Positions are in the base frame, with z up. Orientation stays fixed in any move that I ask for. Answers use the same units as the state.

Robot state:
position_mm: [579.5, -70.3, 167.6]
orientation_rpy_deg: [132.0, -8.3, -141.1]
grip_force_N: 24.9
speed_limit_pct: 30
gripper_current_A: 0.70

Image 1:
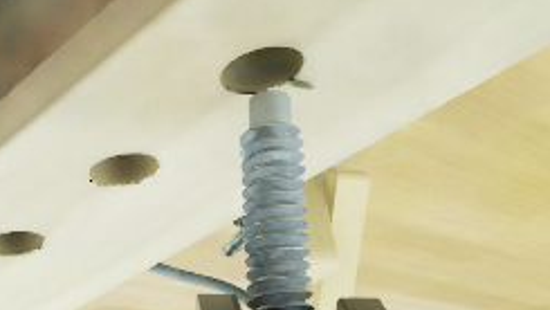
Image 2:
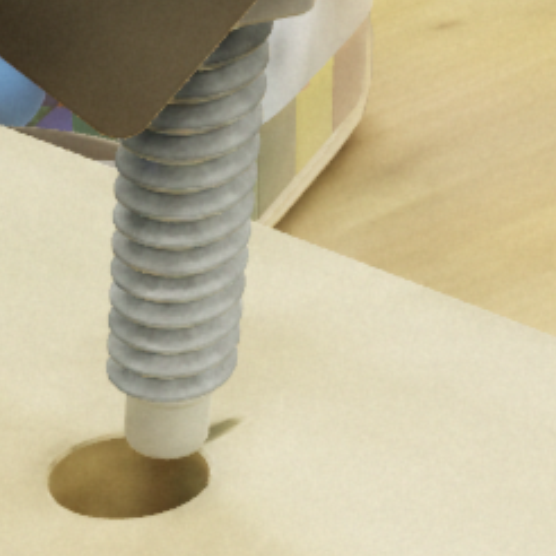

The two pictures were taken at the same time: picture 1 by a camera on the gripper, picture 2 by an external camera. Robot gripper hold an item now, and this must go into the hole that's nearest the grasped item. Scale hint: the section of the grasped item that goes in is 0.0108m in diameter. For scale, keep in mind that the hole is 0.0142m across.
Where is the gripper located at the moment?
[579.5, -70.3, 167.6]
